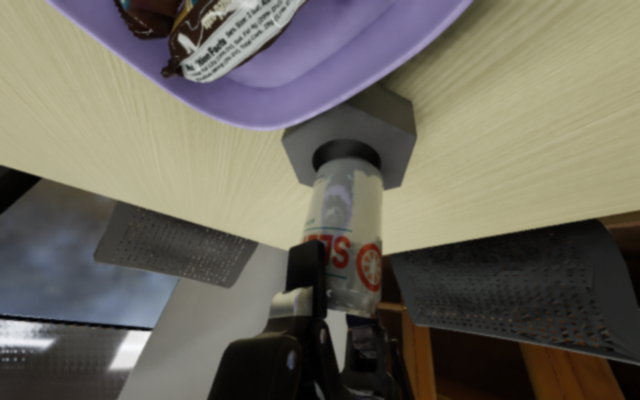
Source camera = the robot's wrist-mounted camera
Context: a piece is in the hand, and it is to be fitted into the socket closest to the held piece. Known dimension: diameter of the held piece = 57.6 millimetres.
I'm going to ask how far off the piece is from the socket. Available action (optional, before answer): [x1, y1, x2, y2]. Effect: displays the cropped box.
[250, 110, 490, 350]
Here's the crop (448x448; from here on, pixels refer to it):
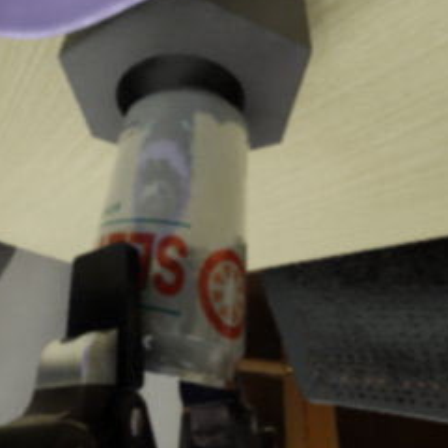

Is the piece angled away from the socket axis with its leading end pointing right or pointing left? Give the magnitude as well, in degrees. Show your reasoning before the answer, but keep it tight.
Leading end at (186, 119)
50 mm back along its center line: (172, 216)
If it were straight, that would be at (176, 216)
The difference has a component of 3.1 px left
At about 2.49 px/mm, that's 3.1 / 2.49 = 1.2 mm
Its back end leans asin(1.2 / 50) = 1° that way, so its leading end points right
=> right, 1°

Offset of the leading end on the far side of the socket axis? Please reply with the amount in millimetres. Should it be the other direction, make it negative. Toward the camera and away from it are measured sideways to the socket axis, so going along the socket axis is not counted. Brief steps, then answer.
Leading end at (186, 119), socket at (178, 104)
Gap along the axis ≈ 2.1 mm
Pushed straight in, it lands at (186, 116)
Its miss has a component of 11.2 px away from the camera
Scale that way ≈ 1.4 px/mm
Offset = 11.2 / 1.4 = 8.0 mm
=> 8.0

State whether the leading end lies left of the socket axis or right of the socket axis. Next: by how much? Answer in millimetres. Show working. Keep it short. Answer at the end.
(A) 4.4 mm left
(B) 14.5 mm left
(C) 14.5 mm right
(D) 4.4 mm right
Leading end at (186, 119), socket at (178, 104)
Gap along the axis ≈ 2.1 mm
Pushed straight in, it lands at (186, 116)
Its miss has a component of 9.5 px right
Scale that way ≈ 2.15 px/mm
Offset = 9.5 / 2.15 = 4.4 mm
=> D

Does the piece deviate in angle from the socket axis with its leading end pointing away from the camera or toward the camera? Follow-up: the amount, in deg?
toward, 1°

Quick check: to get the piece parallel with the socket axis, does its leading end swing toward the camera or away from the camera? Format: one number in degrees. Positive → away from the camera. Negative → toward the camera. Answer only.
1

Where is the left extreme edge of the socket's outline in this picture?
(116, 98)

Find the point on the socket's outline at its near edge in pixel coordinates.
(182, 54)

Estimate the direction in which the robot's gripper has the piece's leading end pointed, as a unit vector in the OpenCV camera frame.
[0.18, -0.86, 0.48]
